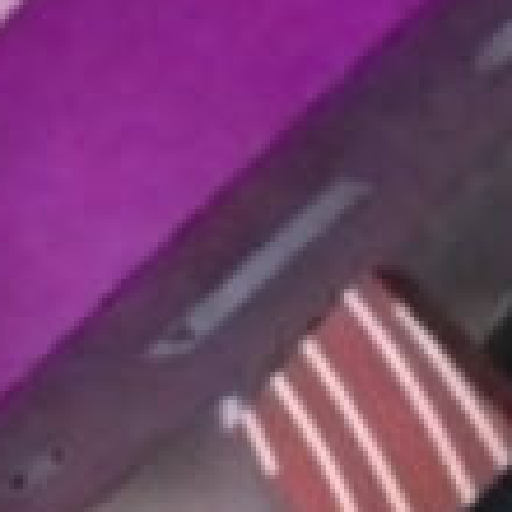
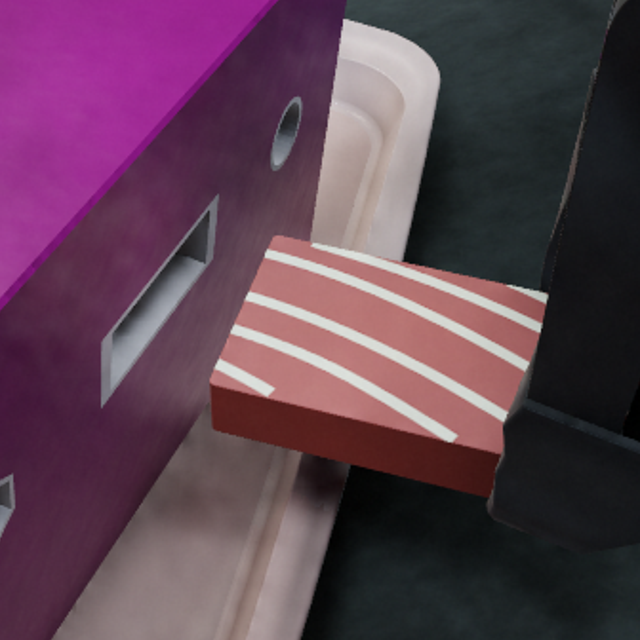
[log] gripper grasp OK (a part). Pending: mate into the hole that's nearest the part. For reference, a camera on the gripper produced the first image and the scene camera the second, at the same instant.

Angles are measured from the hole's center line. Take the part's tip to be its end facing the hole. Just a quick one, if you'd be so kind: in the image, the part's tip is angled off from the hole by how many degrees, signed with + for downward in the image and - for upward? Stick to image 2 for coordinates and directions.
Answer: +7°
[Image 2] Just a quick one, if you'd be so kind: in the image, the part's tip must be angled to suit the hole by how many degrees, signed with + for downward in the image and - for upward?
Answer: -7°
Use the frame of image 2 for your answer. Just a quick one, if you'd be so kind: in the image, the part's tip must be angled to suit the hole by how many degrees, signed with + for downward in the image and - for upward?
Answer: -7°
